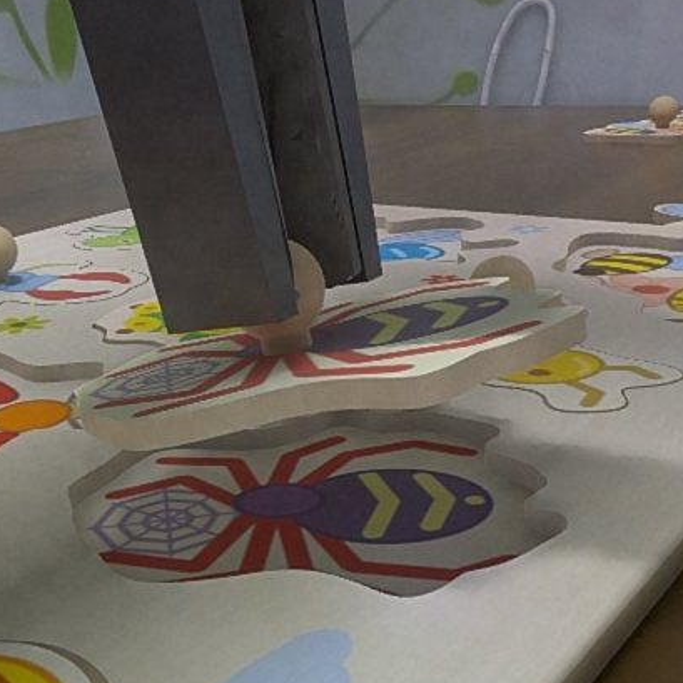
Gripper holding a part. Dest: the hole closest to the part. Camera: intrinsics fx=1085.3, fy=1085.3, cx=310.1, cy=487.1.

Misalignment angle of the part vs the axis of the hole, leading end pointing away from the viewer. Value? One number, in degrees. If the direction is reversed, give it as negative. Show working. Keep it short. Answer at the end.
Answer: If it were straight, the part would be seen about 72° from end-on
It's seen about 78° from end-on
Its tail end leans 78 - 72 = 6° away from the viewer, so its leading end points toward the viewer
Final answer: -6
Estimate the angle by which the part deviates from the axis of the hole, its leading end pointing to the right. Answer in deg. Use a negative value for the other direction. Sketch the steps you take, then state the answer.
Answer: Leading end at (325, 367)
10 mm back along its center line: (308, 289)
If it were straight, that would be at (322, 289)
The difference has a component of 13.3 px to the left
At about 8.12 px/mm, that's 13.3 / 8.12 = 1.6 mm
Its tail end leans asin(1.6 / 10) = 9° that way, so its leading end points to the right
Final answer: +9
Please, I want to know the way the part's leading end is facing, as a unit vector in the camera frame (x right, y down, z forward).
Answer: [0.21, 0.93, 0.31]
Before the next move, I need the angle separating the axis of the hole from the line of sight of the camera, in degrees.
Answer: 65
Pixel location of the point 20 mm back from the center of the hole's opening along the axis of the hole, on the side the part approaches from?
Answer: (304, 342)
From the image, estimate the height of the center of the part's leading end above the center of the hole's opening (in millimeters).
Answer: 16.5
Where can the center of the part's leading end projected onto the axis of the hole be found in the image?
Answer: (306, 369)
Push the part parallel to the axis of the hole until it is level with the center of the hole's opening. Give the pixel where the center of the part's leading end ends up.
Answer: (331, 486)
